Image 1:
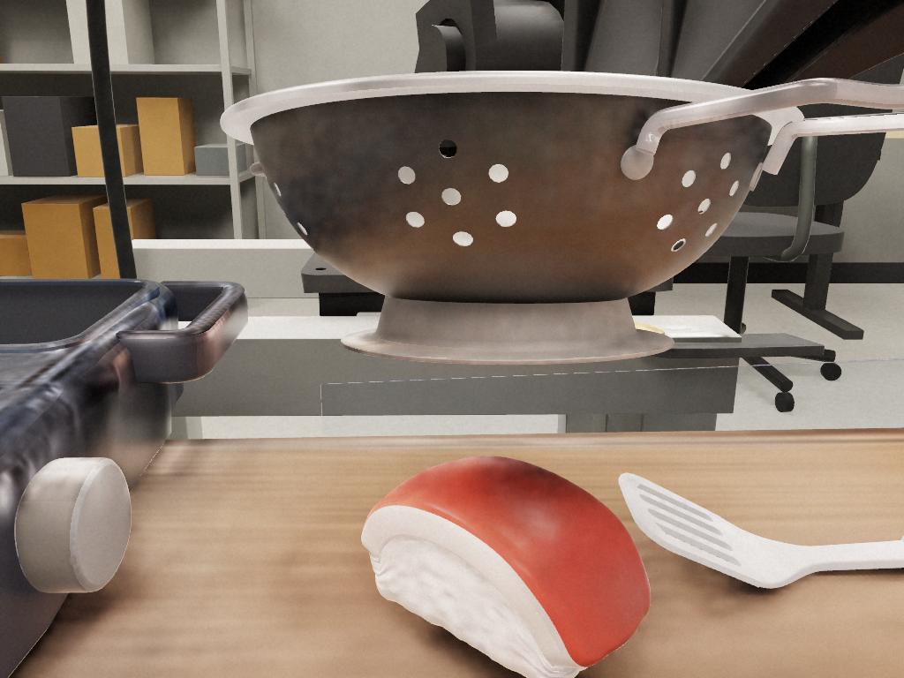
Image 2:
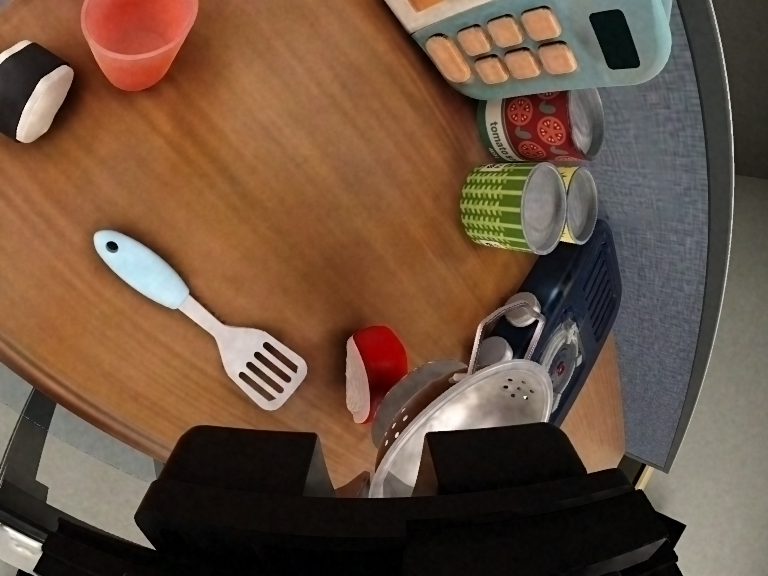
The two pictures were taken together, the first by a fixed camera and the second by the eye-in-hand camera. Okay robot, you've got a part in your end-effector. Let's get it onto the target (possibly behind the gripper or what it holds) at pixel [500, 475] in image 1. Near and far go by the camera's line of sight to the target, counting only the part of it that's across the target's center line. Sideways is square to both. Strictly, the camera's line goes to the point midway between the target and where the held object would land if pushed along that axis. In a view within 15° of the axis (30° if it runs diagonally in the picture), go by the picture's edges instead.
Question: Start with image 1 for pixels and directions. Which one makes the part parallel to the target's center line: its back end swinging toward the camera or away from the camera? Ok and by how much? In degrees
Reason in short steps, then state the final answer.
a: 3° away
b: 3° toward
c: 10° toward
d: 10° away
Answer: If it were straight, the part would be seen about 73° from end-on
It's seen about 83° from end-on
Its back end leans 83 - 73 = 10° away from the camera, so its leading end points toward the camera
Answer: c

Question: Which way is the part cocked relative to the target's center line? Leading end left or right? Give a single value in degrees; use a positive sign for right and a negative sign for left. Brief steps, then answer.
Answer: Leading end at [504, 342]
30 mm back along its center line: [507, 178]
If it were straight, that would be at [509, 178]
The difference has a component of 1.9 px left
At about 5.64 px/mm, that's 1.9 / 5.64 = 0.3 mm
Its back end leans asin(0.3 / 30) = 1° that way, so its leading end points right
Answer: 1
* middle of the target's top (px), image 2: [388, 392]
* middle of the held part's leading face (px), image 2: [425, 411]
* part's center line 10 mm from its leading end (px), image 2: [437, 423]
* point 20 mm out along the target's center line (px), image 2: [412, 408]
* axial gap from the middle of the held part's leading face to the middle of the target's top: 28.4 mm
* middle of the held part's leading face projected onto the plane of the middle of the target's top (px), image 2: [391, 388]
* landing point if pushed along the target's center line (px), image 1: [501, 481]
